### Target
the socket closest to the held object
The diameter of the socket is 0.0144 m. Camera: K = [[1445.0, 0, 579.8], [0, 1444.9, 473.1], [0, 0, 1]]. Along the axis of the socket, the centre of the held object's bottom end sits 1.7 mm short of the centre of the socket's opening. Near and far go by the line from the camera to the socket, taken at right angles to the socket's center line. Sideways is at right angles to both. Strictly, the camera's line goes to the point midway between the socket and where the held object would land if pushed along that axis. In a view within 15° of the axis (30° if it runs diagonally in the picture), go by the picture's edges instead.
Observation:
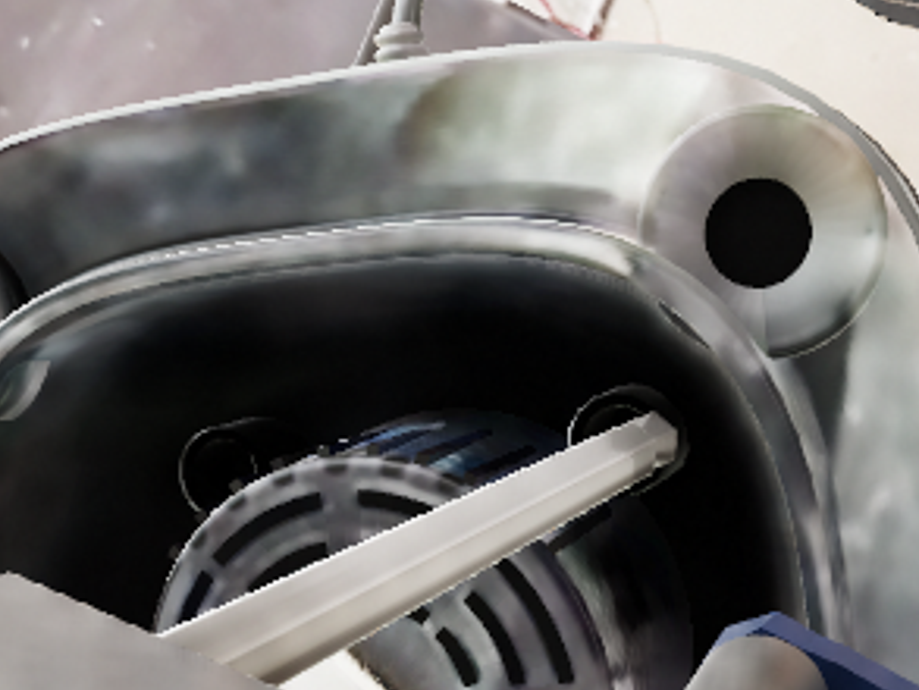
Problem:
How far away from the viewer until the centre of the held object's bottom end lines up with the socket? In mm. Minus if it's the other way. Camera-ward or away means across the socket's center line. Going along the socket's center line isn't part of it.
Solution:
8.1

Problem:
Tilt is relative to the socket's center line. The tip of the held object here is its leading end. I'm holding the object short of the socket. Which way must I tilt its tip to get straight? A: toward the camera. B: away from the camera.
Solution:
B

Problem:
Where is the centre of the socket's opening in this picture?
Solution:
(618, 445)

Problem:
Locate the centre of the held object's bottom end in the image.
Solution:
(658, 437)

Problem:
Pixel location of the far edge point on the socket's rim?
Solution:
(583, 463)

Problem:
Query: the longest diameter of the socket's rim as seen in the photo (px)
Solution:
81

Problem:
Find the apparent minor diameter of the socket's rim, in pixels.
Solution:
77

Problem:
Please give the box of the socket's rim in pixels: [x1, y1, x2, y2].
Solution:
[579, 404, 657, 485]

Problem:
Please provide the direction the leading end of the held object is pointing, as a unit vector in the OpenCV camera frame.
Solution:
[0.38, -0.19, 0.91]

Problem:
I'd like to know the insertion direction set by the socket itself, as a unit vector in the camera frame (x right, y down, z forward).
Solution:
[0.28, -0.15, 0.95]

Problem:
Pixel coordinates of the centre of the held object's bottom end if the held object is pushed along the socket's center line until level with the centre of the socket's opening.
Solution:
(660, 436)
